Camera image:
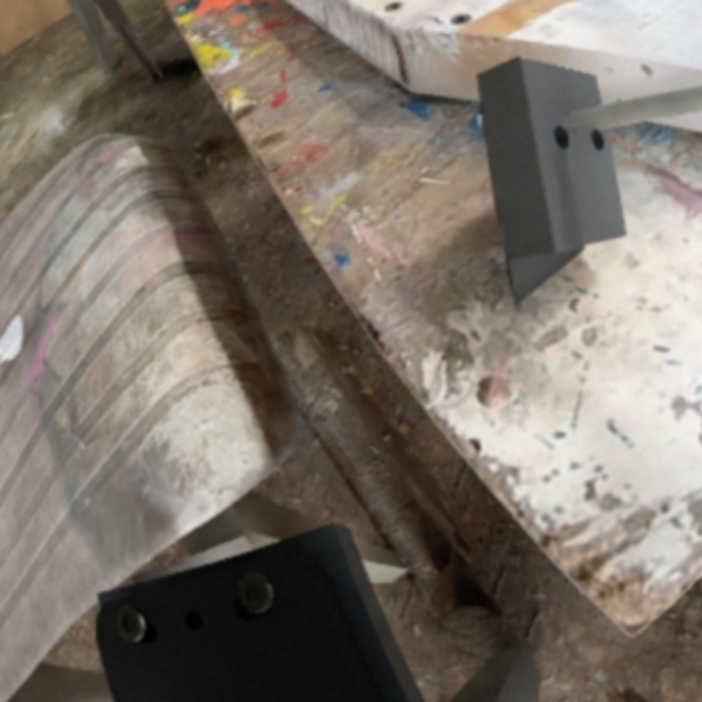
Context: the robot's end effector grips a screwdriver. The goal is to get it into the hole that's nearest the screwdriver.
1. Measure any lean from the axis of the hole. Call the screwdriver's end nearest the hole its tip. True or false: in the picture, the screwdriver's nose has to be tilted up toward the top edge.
False
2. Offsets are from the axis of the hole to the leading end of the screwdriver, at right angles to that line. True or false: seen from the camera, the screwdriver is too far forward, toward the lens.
True
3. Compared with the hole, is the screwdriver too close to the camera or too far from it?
Too close
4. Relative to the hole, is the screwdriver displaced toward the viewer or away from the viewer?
Toward the viewer
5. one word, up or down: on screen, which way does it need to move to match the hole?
down
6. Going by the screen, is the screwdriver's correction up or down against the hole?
The correction is down on the screen.
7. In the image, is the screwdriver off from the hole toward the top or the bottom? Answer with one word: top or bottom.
top
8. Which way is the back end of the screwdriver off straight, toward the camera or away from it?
Away from the camera, by 5°.
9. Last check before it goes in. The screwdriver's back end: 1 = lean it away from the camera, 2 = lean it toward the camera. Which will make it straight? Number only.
2
